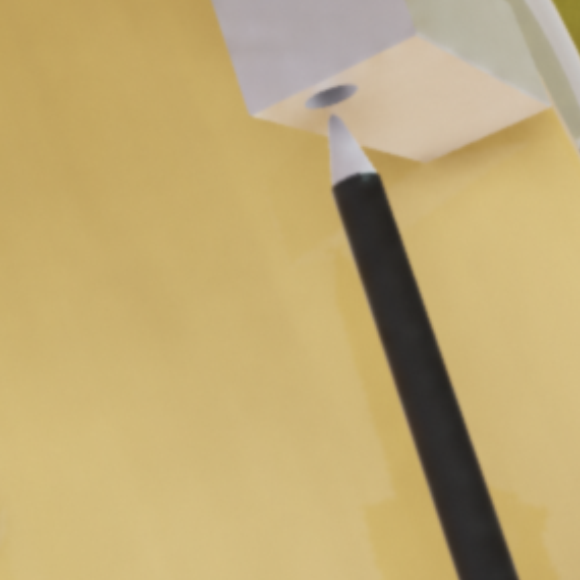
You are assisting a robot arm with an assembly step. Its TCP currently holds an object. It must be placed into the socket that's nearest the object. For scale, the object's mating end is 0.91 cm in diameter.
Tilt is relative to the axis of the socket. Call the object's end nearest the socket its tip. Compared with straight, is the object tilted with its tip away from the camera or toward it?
It's tilted with its tip away from the camera.
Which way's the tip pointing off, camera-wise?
Away from the camera.
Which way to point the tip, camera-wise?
Toward the camera.
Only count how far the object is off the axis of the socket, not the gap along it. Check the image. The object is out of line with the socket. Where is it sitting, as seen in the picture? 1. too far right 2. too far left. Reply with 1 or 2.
2
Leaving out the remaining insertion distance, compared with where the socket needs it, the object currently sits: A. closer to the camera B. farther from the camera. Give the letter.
B
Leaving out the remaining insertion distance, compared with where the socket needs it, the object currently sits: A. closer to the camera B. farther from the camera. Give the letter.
B
